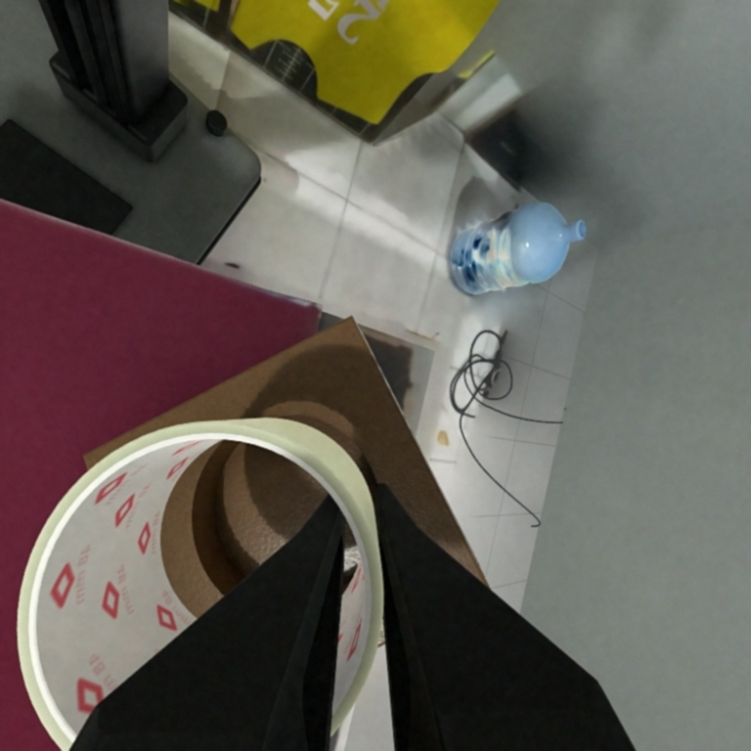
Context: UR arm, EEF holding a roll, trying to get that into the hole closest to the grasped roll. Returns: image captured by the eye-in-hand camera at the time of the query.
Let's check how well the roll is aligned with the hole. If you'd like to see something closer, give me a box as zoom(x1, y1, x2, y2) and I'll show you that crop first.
zoom(30, 280, 490, 740)
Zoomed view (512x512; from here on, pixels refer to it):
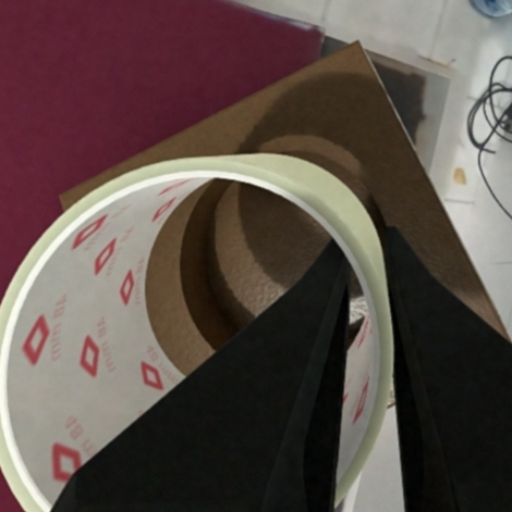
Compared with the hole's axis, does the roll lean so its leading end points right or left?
Left
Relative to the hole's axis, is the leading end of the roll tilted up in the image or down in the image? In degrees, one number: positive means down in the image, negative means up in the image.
-2
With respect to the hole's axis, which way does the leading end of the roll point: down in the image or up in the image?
Up
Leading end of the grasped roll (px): (260, 278)
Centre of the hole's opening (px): (282, 259)
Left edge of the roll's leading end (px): (132, 281)
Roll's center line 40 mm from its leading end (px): (209, 339)
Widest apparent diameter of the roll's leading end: 264 px
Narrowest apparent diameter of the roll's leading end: 248 px
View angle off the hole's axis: 25 deg
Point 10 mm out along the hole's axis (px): (272, 265)
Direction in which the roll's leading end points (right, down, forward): [-0.04, 0.11, 0.99]
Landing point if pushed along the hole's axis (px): (287, 259)
